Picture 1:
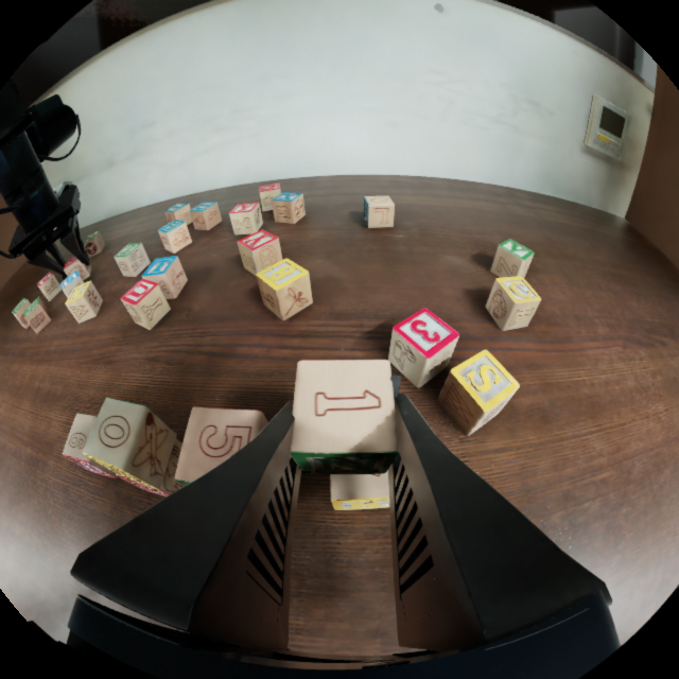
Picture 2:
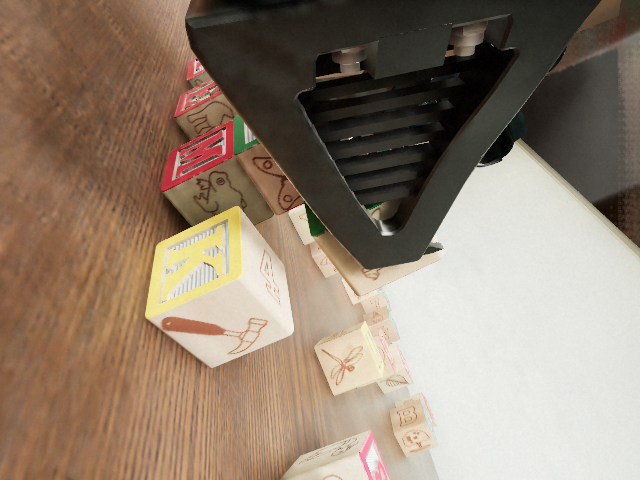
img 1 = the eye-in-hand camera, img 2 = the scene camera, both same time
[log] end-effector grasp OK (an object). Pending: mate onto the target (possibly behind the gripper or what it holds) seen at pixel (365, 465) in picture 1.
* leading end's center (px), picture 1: (344, 436)
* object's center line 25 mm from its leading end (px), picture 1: (343, 409)
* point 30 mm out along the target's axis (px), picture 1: (369, 439)
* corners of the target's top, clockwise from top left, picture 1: (329, 435), (396, 431), (404, 496), (330, 501)
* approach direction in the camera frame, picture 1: [0.04, 0.66, 0.75]
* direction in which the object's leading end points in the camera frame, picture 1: [0.03, 0.61, 0.79]
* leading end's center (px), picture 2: (327, 238)
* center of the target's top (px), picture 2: (267, 268)
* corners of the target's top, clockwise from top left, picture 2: (239, 203), (284, 263), (295, 334), (243, 274)
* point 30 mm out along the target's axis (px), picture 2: (359, 226)
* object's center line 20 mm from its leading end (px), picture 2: (385, 209)
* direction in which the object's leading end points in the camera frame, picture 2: [-0.87, 0.44, 0.21]
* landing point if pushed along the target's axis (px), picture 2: (274, 262)
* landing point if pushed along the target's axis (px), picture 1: (345, 452)

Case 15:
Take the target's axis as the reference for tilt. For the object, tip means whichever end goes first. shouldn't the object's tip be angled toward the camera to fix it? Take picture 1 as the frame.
yes

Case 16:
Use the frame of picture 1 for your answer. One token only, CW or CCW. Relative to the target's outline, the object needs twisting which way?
CCW

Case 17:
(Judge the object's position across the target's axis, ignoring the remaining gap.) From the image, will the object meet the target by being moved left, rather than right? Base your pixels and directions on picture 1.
No

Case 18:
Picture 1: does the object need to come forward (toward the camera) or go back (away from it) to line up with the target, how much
forward, 5.8 mm

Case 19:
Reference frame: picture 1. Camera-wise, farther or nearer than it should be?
Farther
